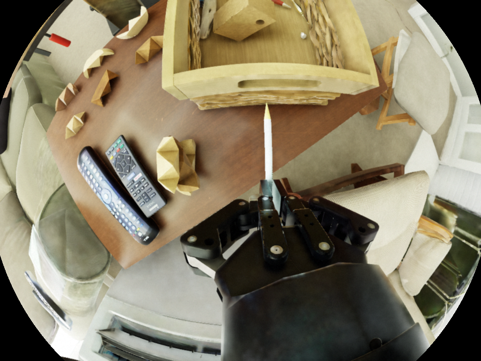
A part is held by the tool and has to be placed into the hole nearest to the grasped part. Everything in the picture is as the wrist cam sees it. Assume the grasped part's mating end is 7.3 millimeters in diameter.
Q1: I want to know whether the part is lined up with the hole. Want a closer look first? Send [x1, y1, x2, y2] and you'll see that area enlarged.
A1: [180, 0, 370, 190]
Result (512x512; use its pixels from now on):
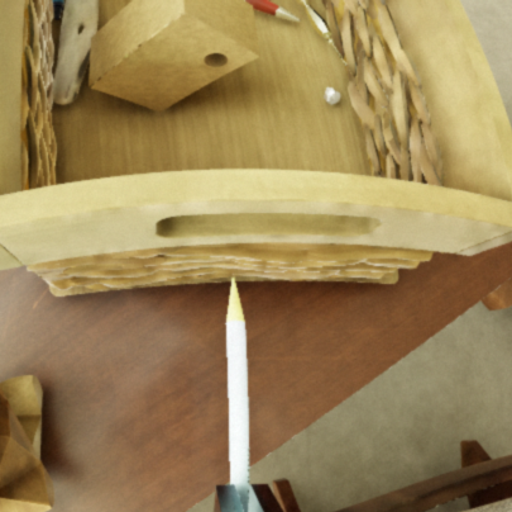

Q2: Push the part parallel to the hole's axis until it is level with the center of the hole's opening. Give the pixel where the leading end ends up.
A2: [220, 60]

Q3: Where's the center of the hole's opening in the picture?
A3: [215, 60]

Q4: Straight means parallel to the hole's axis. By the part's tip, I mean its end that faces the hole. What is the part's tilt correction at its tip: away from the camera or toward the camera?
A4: The tip needs 7° toward the camera.

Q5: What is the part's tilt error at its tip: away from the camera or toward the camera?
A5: The tip is off by 7° away from the camera.

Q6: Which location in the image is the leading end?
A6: [233, 277]

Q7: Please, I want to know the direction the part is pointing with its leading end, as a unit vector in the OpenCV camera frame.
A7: [-0.02, -1.00, -0.09]

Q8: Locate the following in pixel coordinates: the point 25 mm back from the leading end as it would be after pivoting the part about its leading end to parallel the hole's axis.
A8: [234, 339]

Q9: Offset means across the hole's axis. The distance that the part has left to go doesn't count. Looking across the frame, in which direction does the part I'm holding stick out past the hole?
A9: To the right.

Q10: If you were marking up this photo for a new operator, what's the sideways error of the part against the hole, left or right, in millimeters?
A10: Right, 2 mm
